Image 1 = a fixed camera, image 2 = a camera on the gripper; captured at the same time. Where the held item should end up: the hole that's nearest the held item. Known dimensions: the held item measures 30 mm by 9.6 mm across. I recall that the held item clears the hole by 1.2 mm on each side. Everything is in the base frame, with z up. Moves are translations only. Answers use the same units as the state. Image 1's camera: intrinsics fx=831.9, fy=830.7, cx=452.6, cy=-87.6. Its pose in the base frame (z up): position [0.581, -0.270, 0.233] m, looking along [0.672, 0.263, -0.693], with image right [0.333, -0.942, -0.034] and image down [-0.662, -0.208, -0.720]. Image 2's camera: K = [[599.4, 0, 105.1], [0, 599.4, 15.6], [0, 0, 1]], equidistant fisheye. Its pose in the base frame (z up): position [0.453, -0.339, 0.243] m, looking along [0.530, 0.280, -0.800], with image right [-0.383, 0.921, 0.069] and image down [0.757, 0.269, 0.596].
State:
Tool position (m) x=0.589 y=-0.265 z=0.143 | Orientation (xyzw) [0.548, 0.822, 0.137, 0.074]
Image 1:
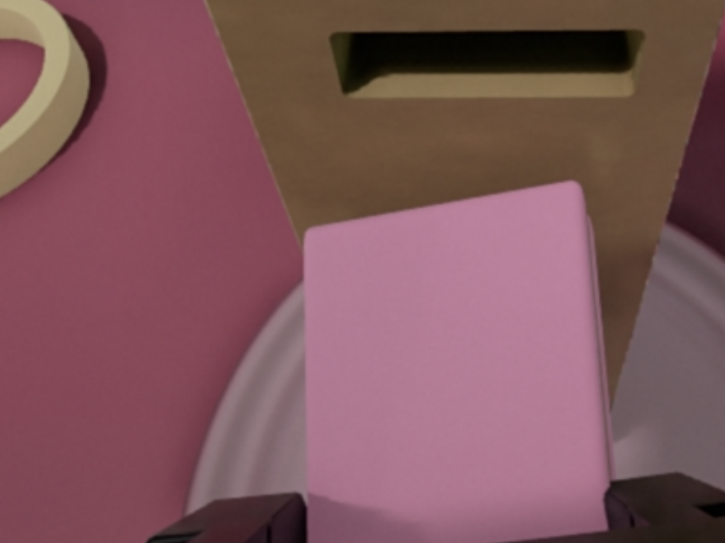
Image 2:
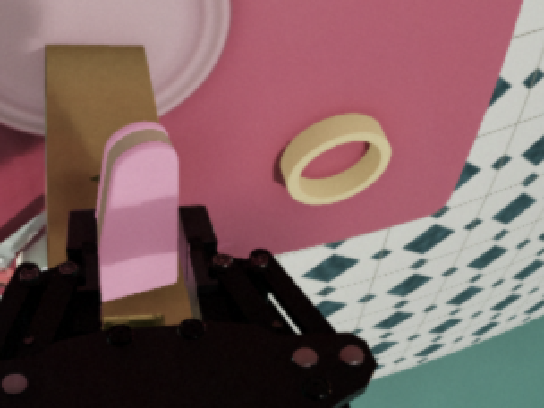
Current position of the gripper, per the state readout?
x=0.589 y=-0.265 z=0.143
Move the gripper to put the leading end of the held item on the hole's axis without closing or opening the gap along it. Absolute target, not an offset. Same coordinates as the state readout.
x=0.590 y=-0.269 z=0.157
